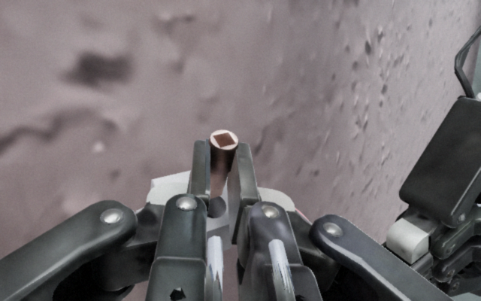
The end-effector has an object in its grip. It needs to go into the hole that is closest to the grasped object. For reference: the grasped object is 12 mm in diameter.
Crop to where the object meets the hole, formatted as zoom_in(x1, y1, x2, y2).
zoom_in(140, 110, 260, 230)
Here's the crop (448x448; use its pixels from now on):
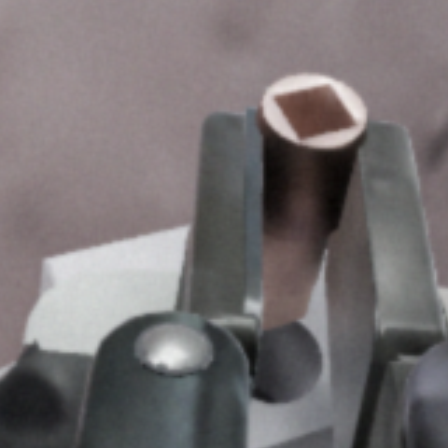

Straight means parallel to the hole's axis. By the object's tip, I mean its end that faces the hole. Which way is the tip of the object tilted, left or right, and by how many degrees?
Right, 6 degrees

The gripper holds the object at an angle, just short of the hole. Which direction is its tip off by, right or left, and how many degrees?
Right, 6 degrees

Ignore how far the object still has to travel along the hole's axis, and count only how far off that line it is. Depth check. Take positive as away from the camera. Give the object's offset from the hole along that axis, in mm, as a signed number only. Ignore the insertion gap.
+2

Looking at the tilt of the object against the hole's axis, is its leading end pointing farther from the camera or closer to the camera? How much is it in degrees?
3° closer

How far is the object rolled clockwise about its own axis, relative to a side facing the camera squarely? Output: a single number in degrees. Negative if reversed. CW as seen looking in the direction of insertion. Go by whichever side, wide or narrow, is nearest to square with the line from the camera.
-34

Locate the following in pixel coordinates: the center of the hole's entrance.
[272, 356]

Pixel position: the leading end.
[274, 307]

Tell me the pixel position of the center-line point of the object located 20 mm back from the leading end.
[296, 199]

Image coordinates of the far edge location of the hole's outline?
[289, 316]

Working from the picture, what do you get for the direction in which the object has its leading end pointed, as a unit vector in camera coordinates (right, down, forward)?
[-0.19, 0.70, 0.69]

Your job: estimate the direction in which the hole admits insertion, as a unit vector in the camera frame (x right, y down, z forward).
[-0.27, 0.62, 0.74]

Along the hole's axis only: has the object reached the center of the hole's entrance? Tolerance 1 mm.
no

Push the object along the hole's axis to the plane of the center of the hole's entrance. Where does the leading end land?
[262, 336]

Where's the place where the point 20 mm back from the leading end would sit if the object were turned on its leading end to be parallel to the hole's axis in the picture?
[311, 213]
